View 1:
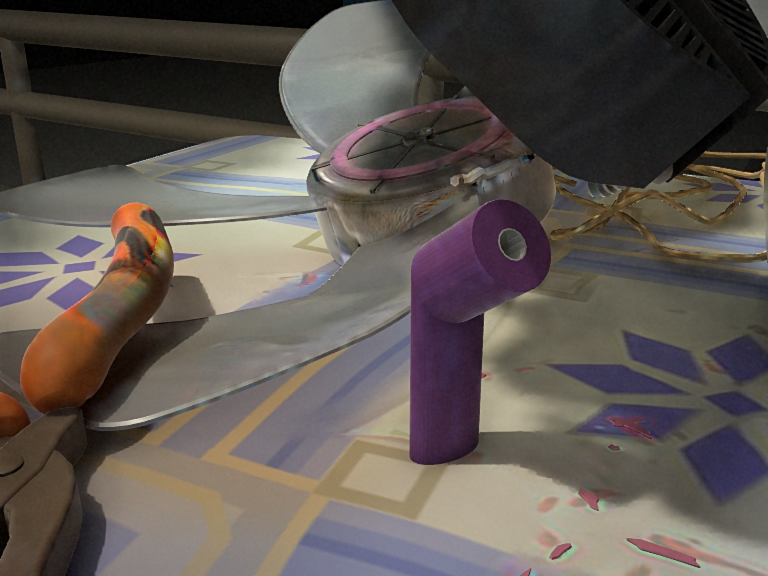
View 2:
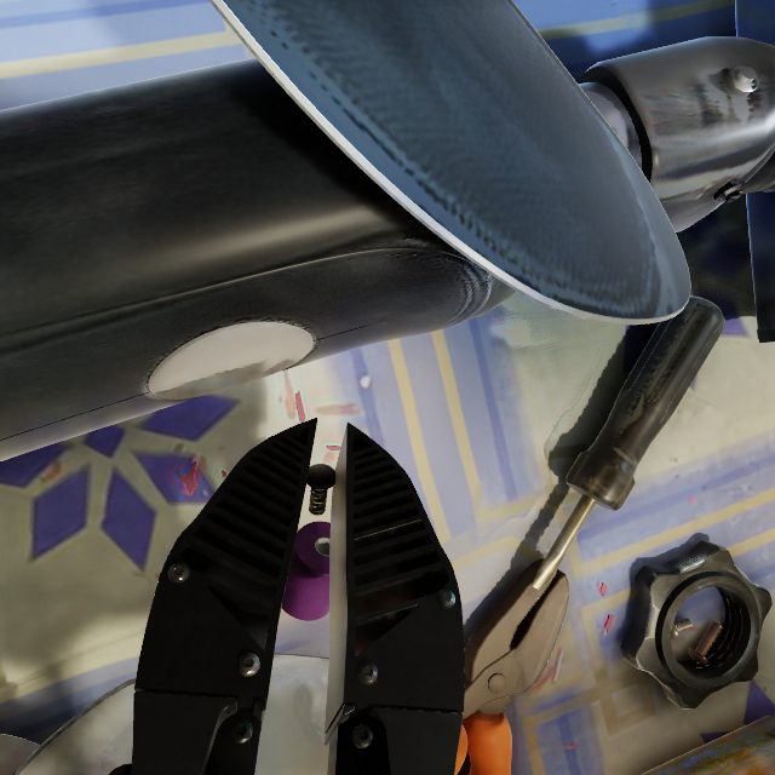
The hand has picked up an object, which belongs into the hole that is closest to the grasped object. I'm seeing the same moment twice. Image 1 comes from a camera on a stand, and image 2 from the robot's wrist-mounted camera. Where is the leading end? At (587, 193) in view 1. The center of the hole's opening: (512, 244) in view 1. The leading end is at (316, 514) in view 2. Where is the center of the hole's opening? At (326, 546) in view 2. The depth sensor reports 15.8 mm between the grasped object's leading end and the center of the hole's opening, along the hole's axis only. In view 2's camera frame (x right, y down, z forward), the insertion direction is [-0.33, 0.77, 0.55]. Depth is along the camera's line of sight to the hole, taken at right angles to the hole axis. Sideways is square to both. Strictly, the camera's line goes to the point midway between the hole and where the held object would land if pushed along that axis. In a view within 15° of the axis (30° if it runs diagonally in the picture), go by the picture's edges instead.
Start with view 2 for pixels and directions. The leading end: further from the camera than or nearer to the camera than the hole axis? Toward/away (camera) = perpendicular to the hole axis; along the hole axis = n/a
Nearer
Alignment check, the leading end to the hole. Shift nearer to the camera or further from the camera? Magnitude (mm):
Further, 4.7 mm
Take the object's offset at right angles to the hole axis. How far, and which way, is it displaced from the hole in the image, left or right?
6.1 mm left
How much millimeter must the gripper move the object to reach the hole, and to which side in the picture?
6.1 mm to the right
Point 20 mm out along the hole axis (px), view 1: (581, 205)
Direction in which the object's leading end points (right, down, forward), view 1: [-0.62, 0.31, 0.72]
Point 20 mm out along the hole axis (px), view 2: (346, 501)
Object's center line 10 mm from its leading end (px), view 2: (319, 487)
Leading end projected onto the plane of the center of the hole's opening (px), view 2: (301, 550)
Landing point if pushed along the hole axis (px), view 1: (533, 224)
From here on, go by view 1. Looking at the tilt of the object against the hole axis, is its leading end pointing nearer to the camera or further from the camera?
Nearer
